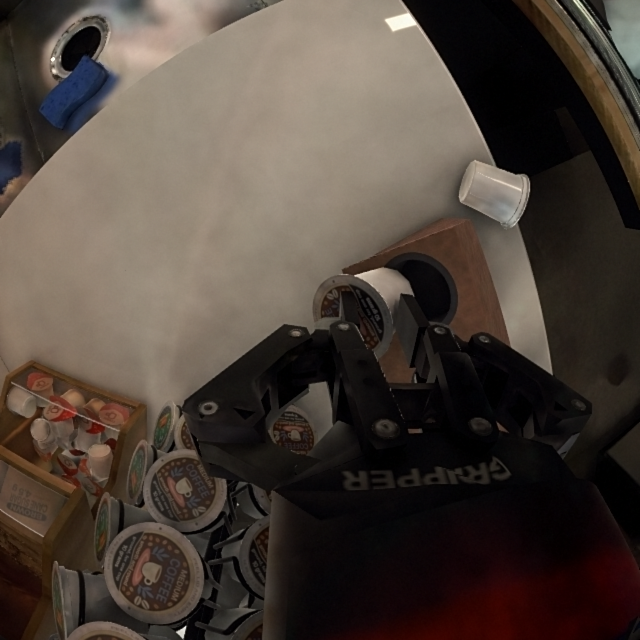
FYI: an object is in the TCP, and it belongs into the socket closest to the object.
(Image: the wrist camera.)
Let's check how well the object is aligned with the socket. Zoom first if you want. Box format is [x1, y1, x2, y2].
[320, 210, 490, 380]
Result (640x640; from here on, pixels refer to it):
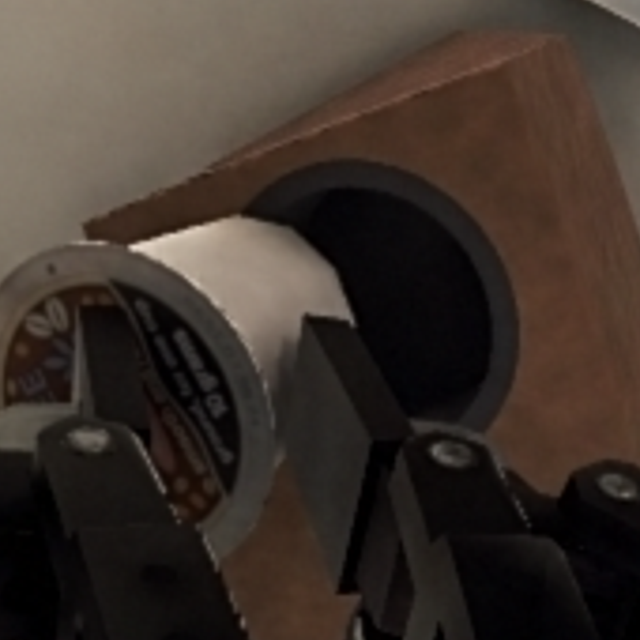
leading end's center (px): [255, 321]
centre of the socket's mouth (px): [360, 323]
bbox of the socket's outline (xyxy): [237, 186, 492, 452]
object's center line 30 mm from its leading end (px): [167, 380]
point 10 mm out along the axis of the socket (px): [337, 341]
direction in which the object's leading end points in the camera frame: [0.60, -0.35, 0.72]
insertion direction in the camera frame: [0.59, -0.35, 0.73]
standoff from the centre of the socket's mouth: 2.5 mm
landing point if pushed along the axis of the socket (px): [261, 317]
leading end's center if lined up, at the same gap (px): [354, 327]

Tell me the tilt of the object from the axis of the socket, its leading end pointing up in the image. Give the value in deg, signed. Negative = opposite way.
1

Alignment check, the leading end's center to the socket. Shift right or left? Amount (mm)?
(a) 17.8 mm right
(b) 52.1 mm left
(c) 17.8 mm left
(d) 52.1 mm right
a

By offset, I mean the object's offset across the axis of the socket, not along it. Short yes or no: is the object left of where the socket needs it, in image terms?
Yes
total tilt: 1°
